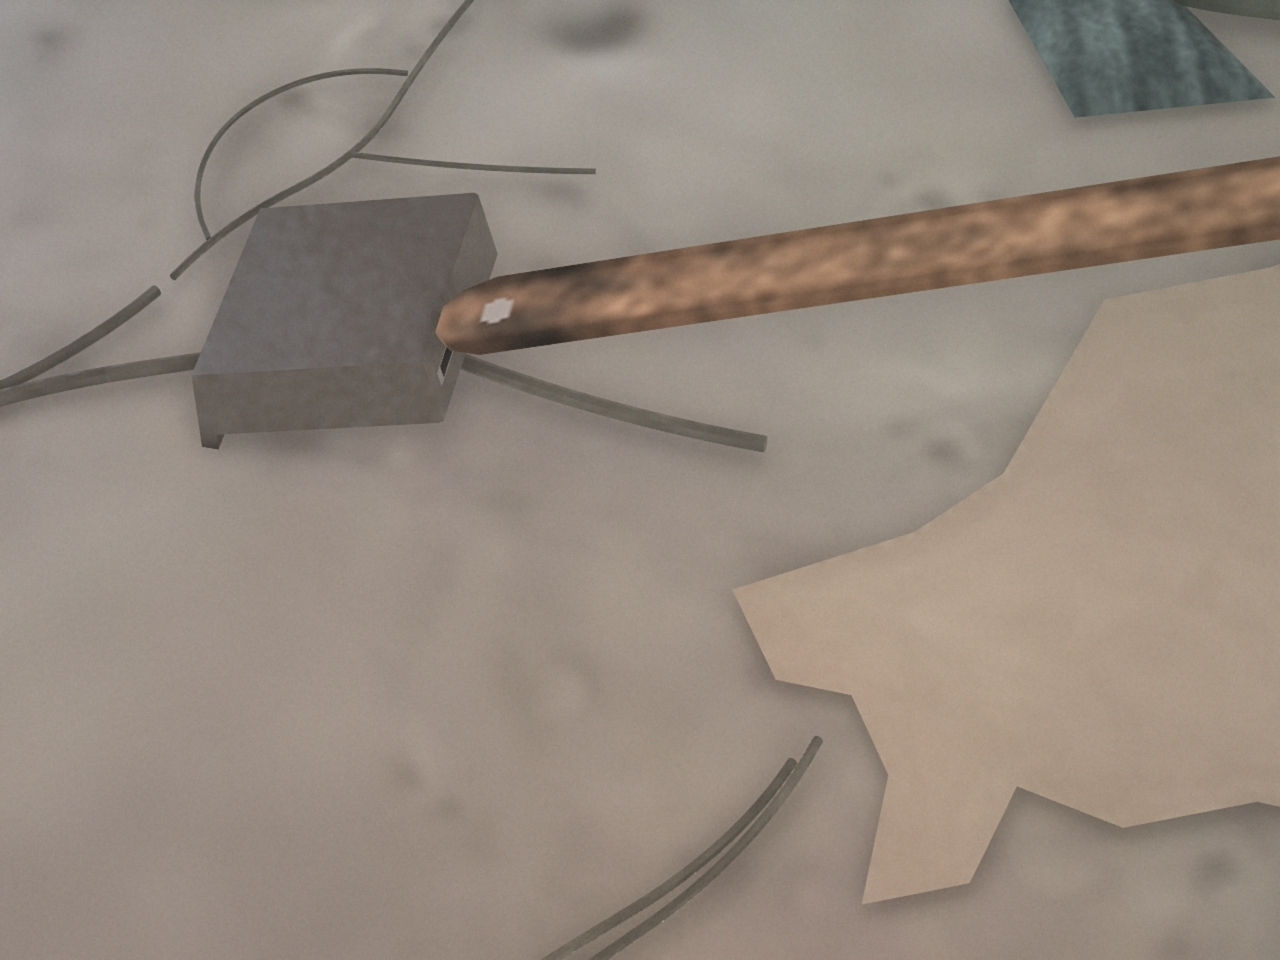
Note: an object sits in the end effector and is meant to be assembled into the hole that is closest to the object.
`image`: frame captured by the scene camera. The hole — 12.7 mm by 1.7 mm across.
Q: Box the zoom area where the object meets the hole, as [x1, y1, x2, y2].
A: [220, 70, 700, 550]
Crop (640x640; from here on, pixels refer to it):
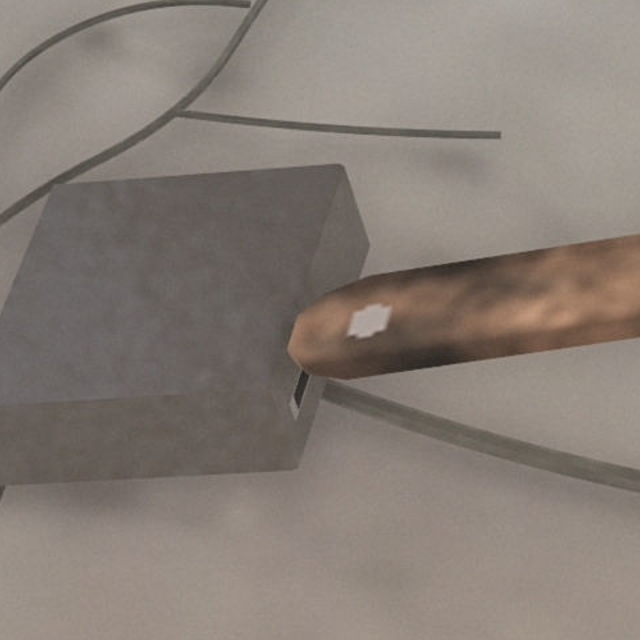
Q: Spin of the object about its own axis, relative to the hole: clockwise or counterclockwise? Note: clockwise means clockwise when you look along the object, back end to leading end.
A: Counterclockwise
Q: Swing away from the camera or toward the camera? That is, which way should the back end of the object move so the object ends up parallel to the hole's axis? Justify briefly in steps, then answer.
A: If it were straight, the object would be seen about 70° from end-on
It's seen about 66° from end-on
Its back end leans 70 - 66 = 4° toward the camera, so its leading end points away from the camera
Answer: Away
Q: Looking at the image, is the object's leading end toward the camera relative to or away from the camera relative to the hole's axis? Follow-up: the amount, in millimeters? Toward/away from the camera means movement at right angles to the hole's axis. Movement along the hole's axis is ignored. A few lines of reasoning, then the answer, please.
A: Leading end at x=294, y=336, hole at x=311, y=355
Gap along the axis ≈ 2.0 mm
Pushed straight in, it lands at x=272, y=337
Its miss has a component of 38.0 px toward the camera
Scale that way ≈ 3.9 px/mm
Offset = 38.0 / 3.9 = 9.7 mm
Answer: Toward, 9.7 mm
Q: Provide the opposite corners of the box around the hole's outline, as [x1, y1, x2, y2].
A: [293, 301, 329, 410]
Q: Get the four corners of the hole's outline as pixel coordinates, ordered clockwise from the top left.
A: x=324, y=301, x=329, y=315, x=298, y=410, x=293, y=395
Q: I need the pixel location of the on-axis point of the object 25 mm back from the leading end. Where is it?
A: x=564, y=296
